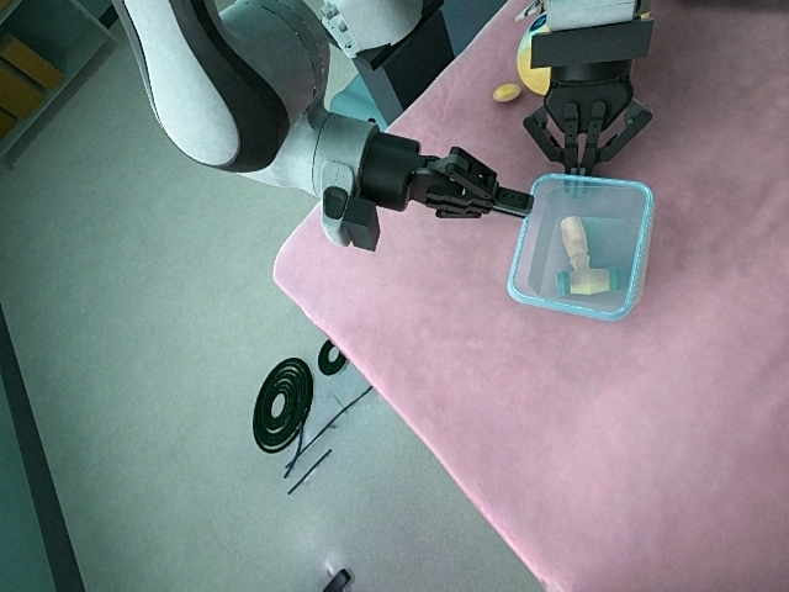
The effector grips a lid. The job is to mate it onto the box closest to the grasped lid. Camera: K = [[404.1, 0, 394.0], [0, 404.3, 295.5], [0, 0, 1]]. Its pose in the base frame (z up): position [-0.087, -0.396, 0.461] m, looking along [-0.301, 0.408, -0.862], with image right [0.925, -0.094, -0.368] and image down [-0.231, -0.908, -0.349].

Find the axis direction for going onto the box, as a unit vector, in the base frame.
[0.00, 0.00, -1.00]

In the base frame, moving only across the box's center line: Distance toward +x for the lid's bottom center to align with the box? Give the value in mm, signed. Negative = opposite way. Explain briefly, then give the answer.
Move to the right ≈ 11.2 mm, along [0.95, -0.32, 0.00]
Move further from the camera ≈ 8.2 mm, along [0.32, 0.95, 0.00]
x: 11.2 × 0.95 + 8.2 × 0.32 = 13.3 mm
Answer: 13.3

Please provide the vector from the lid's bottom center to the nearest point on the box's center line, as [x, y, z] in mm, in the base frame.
[13.2, 4.1, 0.0]

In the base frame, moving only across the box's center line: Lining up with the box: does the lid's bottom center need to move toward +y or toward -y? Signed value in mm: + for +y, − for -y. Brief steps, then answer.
Move to the right ≈ 11.2 mm, along [0.95, -0.32, 0.00]
Move further from the camera ≈ 8.2 mm, along [0.32, 0.95, 0.00]
y: 11.2 × -0.32 + 8.2 × 0.95 = 4.2 mm
Answer: 4.2

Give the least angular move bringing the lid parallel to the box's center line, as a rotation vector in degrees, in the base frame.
[-8, -2, 0]

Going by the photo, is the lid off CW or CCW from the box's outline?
It's off 2° CW.

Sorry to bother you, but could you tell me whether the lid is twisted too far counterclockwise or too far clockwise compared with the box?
Clockwise

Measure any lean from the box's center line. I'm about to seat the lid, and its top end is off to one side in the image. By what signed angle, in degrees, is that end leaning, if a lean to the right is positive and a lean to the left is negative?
5°

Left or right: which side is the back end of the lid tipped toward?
Right

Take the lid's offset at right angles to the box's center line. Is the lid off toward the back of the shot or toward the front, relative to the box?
Toward the front

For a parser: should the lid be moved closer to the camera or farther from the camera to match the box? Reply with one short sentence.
It should be moved farther from the camera.

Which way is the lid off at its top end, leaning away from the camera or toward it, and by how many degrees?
Toward the camera, 7°

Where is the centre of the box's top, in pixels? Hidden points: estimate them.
(590, 242)

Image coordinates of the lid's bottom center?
(577, 243)

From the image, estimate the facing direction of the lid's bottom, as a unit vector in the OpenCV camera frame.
[0.32, 0.23, 0.92]

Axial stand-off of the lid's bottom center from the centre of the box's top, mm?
Unclear at this size: probably 0 to 30 mm. A closer look would help.

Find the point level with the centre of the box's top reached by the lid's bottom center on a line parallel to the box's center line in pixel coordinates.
(577, 249)

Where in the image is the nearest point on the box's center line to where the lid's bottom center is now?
(590, 236)
